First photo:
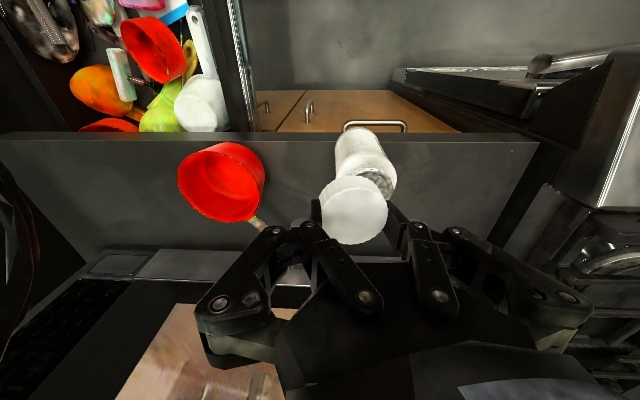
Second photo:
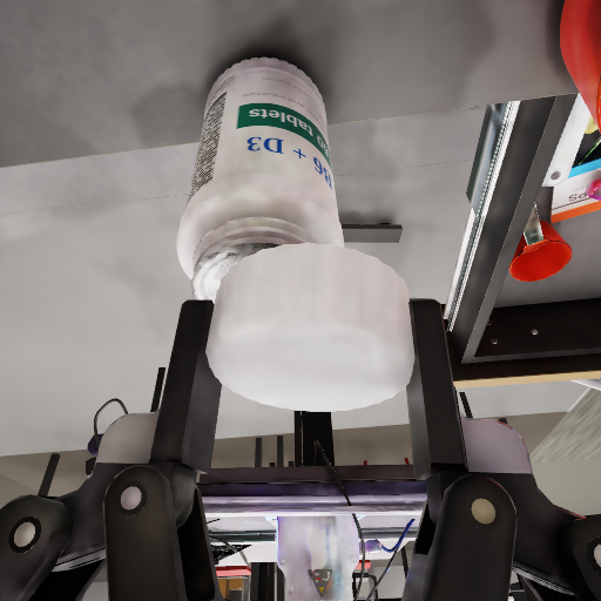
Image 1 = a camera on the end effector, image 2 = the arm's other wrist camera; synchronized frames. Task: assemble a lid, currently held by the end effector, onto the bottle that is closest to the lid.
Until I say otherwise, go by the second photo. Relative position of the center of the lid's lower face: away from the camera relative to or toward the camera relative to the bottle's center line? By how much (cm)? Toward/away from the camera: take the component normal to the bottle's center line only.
toward, 0.7 cm
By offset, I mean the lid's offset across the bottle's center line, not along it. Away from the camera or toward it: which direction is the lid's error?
Toward the camera.
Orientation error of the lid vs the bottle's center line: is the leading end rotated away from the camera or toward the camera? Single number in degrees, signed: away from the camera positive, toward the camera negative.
-3
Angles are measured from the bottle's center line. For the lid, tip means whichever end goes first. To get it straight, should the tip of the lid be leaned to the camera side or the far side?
Lean it 3° to the far side.
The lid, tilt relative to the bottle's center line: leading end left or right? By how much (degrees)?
right, 5°
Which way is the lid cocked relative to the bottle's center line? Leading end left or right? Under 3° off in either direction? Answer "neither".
right
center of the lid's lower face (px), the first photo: (349, 204)
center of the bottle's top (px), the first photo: (368, 191)
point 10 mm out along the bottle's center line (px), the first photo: (369, 198)
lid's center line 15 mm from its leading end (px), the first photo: (353, 215)
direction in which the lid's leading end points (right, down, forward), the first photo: [-0.05, -0.51, 0.86]
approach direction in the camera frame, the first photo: [0.05, -0.55, 0.83]
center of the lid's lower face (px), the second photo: (313, 308)
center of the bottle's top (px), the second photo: (260, 293)
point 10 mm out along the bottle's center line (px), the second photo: (259, 320)
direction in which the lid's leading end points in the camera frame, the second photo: [0.06, -0.81, 0.58]
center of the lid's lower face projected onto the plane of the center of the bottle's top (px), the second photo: (311, 276)
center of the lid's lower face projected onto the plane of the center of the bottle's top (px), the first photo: (348, 196)
